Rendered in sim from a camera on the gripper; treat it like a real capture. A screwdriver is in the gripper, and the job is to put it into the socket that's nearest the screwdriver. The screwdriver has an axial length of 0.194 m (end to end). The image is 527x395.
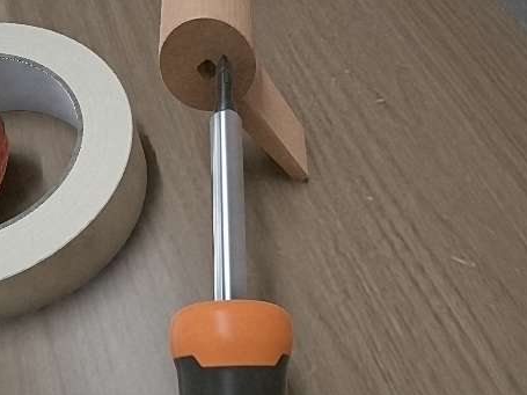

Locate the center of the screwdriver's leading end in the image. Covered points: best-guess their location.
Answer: (224, 56)

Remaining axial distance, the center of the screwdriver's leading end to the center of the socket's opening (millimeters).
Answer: 1.2 mm

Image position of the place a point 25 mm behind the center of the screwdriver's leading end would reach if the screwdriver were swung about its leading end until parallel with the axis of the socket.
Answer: (225, 127)

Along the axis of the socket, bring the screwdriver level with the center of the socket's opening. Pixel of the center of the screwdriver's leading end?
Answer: (224, 53)

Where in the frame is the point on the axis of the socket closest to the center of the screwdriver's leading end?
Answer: (207, 73)

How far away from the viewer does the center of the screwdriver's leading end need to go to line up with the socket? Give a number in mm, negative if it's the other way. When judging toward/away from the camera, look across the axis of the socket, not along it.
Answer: 4.8

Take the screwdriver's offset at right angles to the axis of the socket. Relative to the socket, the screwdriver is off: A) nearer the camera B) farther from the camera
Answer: A

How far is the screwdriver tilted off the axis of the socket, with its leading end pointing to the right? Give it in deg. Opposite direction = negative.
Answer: -1

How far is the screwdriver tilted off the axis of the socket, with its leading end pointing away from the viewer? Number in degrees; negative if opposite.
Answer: -10
